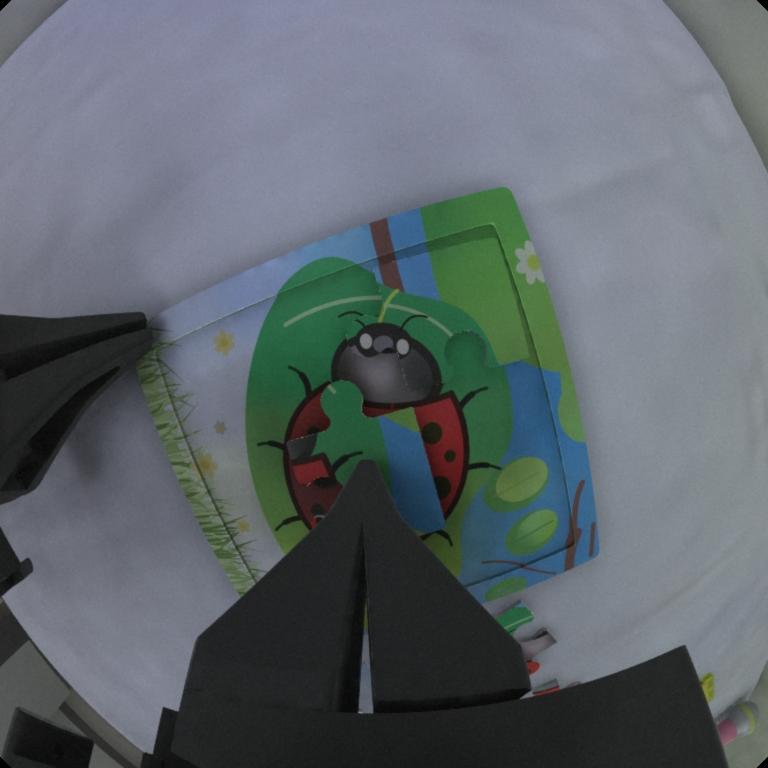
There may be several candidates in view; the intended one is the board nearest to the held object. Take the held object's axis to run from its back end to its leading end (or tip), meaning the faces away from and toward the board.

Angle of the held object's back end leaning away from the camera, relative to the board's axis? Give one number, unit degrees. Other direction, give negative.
-12
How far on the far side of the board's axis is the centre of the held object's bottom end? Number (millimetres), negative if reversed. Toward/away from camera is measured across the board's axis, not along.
6
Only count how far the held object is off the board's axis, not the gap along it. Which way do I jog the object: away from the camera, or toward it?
toward
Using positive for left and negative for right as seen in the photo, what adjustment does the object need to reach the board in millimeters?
-1 mm
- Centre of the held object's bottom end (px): [366, 485]
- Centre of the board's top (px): [373, 460]
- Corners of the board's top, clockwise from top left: [155, 349], [492, 223], [574, 542], [284, 625]
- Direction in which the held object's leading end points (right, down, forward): [-0.02, 0.07, 1.00]
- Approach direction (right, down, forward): [0.01, -0.13, 0.99]
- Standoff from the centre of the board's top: 8 mm
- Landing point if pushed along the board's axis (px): [368, 477]
